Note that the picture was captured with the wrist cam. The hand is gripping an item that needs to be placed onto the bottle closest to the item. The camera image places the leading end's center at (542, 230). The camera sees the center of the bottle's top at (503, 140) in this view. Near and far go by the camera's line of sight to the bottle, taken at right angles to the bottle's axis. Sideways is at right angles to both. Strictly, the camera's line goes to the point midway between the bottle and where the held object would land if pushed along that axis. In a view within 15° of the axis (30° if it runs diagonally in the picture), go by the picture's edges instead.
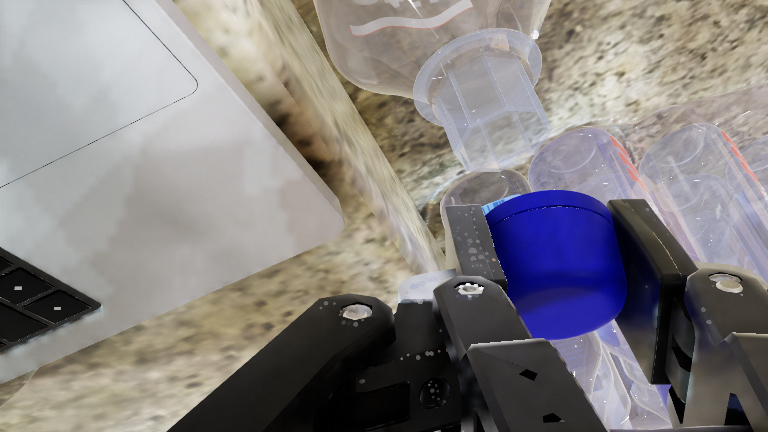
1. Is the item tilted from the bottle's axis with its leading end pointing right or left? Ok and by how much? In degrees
Right, 11.2°
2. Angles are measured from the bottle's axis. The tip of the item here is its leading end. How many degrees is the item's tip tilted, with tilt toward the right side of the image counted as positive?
11.2°
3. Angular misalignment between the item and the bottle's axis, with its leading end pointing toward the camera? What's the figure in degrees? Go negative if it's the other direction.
-5.7
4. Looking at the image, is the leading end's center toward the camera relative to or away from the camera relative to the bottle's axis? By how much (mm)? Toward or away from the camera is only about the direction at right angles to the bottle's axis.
Away, 2.0 mm
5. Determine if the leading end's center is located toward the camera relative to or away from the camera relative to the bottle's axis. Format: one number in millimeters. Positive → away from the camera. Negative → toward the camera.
2.0
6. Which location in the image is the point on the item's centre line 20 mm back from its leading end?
(556, 312)
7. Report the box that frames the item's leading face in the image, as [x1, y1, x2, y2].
[474, 189, 611, 265]
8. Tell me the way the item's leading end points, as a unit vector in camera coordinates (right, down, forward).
[-0.02, -0.81, 0.58]
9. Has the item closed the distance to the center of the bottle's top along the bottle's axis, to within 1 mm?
No
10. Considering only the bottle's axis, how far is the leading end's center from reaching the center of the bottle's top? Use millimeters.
24.4 mm
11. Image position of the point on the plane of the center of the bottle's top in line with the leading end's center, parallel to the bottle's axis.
(505, 145)
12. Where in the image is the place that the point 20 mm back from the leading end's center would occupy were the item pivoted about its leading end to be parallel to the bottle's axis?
(577, 310)
